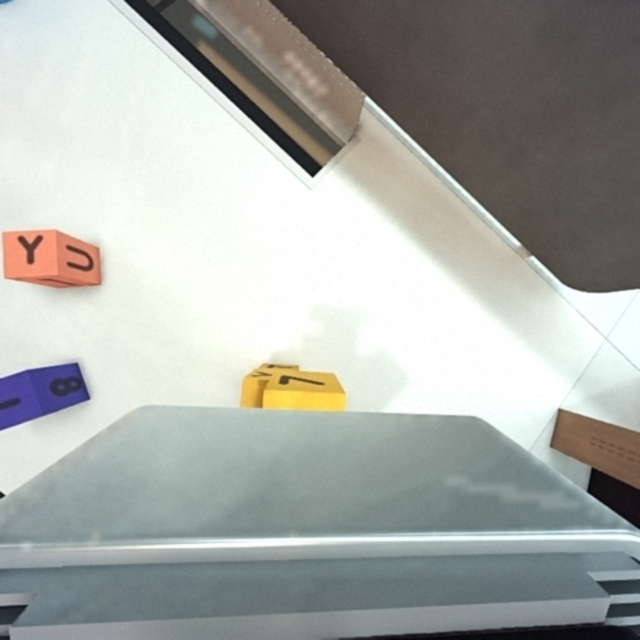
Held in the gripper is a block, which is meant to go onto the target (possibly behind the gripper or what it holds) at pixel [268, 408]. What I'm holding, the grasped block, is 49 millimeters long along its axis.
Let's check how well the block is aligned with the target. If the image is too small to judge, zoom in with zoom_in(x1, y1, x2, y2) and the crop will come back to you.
zoom_in(240, 340, 450, 550)
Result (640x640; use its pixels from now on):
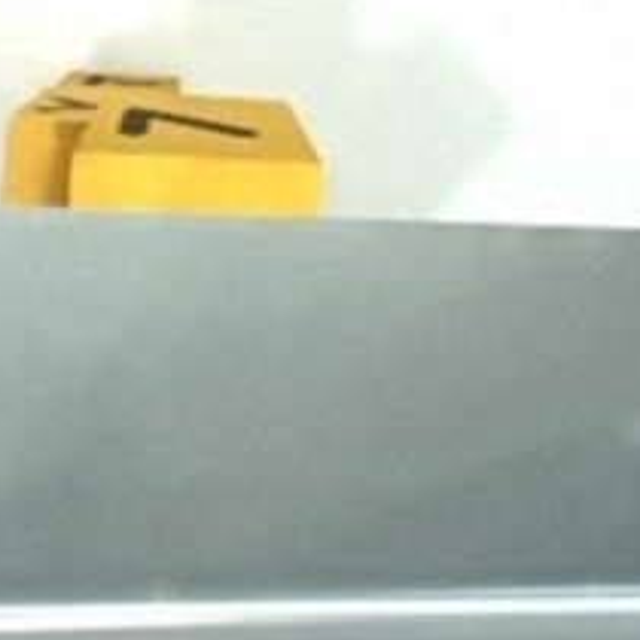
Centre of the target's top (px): (85, 207)
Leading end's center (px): (191, 185)
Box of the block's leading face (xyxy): [92, 89, 288, 279]
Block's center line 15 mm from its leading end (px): (191, 208)
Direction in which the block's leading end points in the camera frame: [-0.08, 0.00, 1.00]
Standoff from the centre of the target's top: 1.7 cm
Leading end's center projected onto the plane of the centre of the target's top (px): (190, 165)
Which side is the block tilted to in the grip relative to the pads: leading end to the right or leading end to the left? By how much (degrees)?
Right, 1°
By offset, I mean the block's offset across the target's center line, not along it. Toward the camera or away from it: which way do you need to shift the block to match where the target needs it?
Away
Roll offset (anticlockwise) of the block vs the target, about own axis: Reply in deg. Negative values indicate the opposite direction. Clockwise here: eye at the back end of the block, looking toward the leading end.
1
